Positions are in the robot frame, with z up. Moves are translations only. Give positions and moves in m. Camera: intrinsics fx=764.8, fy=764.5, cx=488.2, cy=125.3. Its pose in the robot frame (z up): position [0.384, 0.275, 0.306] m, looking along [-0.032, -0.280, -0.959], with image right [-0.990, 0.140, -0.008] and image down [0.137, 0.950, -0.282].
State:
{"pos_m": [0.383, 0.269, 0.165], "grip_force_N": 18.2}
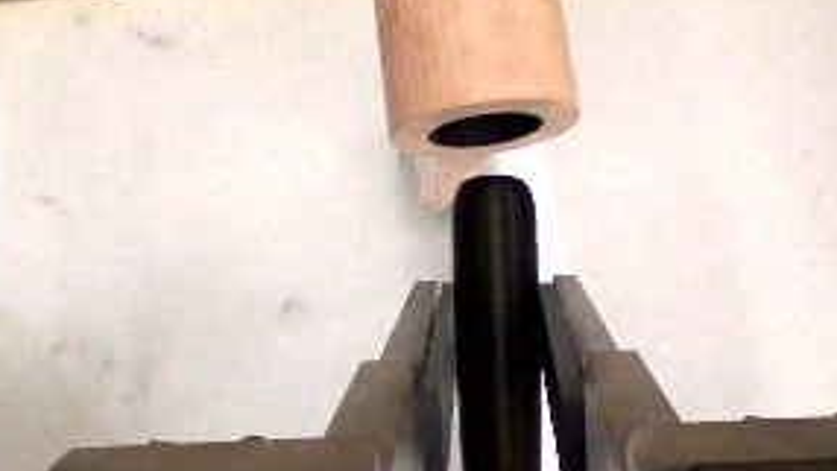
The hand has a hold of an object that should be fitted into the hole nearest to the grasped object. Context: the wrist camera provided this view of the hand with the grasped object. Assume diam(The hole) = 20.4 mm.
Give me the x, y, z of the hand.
[0.383, 0.269, 0.165]
